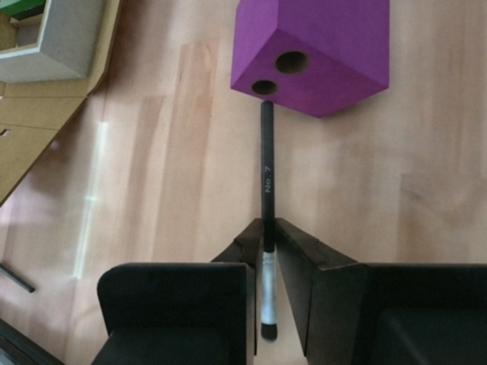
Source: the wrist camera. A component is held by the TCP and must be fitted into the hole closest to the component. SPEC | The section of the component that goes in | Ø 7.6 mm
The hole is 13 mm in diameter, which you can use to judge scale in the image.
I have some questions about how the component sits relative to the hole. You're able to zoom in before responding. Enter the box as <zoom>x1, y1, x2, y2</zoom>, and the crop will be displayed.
<zoom>210, 60, 320, 170</zoom>
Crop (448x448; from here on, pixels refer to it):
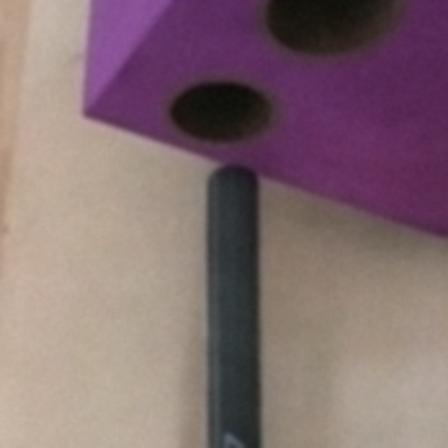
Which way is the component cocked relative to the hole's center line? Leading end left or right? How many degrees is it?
4° left
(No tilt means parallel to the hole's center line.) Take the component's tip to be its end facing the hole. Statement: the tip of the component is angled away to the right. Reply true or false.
false
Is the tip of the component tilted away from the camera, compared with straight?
No
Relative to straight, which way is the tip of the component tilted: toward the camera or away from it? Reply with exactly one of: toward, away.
toward
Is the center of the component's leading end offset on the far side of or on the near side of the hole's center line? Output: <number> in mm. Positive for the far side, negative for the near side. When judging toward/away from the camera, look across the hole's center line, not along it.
3
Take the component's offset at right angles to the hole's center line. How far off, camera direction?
3 mm too far from the camera.
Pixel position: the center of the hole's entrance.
[221, 113]
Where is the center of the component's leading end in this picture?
[231, 165]
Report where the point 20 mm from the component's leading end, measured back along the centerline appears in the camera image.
[233, 322]
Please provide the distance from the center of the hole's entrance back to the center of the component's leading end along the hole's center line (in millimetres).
5
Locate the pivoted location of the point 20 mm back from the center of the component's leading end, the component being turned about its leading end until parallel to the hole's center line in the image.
[222, 316]
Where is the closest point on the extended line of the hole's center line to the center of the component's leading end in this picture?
[218, 153]
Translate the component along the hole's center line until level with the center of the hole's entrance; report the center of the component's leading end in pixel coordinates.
[234, 126]
